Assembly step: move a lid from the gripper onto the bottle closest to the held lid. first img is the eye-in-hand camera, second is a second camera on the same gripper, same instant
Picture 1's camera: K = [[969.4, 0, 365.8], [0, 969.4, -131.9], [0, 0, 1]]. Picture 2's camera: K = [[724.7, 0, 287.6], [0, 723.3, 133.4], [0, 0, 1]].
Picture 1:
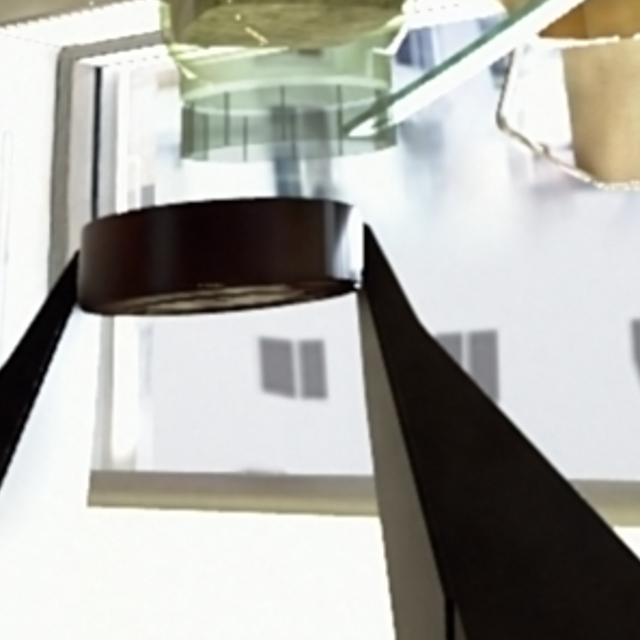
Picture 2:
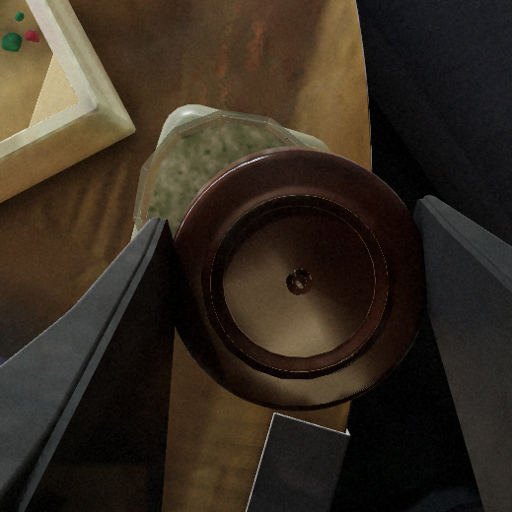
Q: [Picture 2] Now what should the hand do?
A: Tilt the lid's rear end 7° toward the top of the picture, pivoting on its leading end. Shift the lid 11.9 mm left and 11.2 mm toward the top of the picture. Then push it straight on.
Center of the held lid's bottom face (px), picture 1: (223, 221)
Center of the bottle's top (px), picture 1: (289, 151)
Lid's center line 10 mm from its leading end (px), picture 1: (224, 288)
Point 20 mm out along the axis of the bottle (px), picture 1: (293, 272)
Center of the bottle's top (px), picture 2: (231, 206)
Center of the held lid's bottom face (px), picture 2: (294, 267)
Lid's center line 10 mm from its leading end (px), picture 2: (298, 279)
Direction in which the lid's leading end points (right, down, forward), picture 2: [-0.05, -0.02, 1.00]
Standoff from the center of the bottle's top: 11.5 mm
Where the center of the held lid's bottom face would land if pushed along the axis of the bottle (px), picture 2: (290, 262)
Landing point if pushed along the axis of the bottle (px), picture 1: (223, 148)
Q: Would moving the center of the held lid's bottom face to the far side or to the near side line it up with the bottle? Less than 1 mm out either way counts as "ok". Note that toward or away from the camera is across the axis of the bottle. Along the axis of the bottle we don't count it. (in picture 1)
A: Far side
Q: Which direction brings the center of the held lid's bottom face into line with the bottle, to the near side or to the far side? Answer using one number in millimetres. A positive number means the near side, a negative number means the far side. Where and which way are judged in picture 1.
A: -11.7
